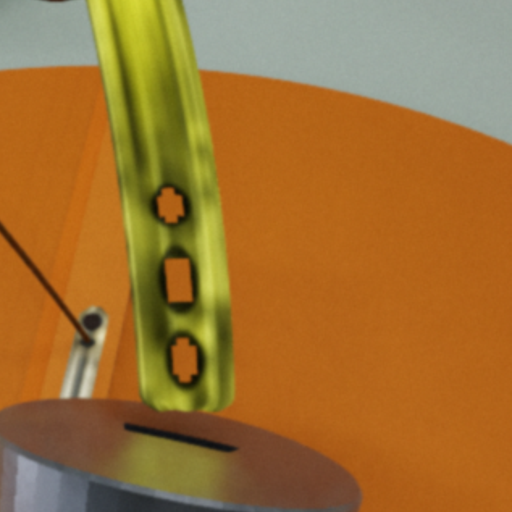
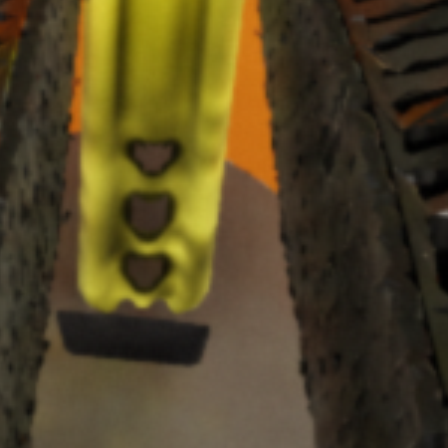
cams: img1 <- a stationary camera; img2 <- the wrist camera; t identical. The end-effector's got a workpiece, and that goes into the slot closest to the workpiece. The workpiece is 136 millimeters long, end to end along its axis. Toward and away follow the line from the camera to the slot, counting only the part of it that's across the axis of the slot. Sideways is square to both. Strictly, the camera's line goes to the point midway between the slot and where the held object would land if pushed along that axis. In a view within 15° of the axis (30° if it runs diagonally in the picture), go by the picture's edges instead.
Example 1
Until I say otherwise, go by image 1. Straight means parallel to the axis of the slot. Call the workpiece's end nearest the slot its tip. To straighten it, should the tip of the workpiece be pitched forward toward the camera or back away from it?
The tip should be pitched back away from the camera.

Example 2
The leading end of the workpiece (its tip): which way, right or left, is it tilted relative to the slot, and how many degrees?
Right, 11°

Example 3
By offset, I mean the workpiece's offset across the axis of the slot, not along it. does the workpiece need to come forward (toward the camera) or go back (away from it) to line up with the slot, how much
forward, 2.1 mm
